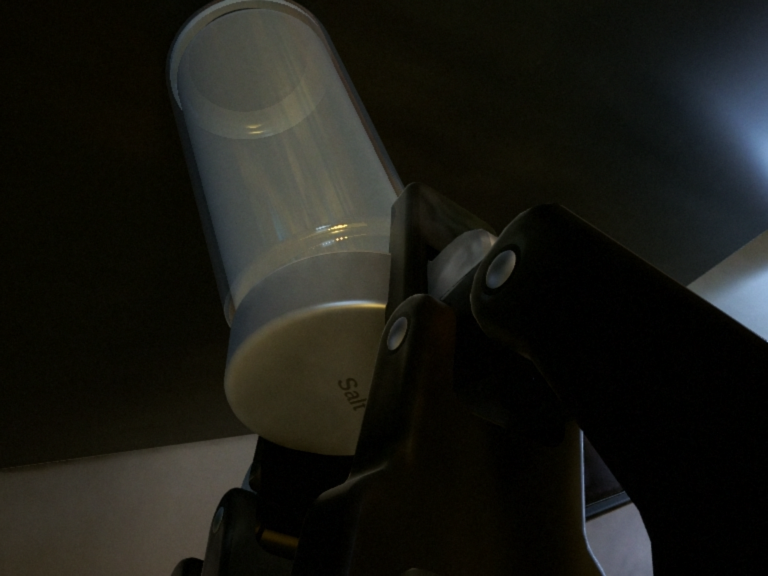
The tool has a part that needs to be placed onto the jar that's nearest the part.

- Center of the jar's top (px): [337, 299]
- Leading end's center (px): [350, 336]
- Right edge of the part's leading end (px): [464, 313]
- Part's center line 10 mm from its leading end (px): [353, 378]
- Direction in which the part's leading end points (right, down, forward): [-0.09, -0.70, 0.71]
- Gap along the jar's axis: 0.009 m
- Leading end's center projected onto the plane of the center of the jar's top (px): [336, 298]
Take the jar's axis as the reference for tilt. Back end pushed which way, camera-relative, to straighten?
Away from the camera.
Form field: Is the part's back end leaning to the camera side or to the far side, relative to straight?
The back end leans 16.7° to the camera side.
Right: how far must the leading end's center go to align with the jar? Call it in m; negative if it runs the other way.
0.000
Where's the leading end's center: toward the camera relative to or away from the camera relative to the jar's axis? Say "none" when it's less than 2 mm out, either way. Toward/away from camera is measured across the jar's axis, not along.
none
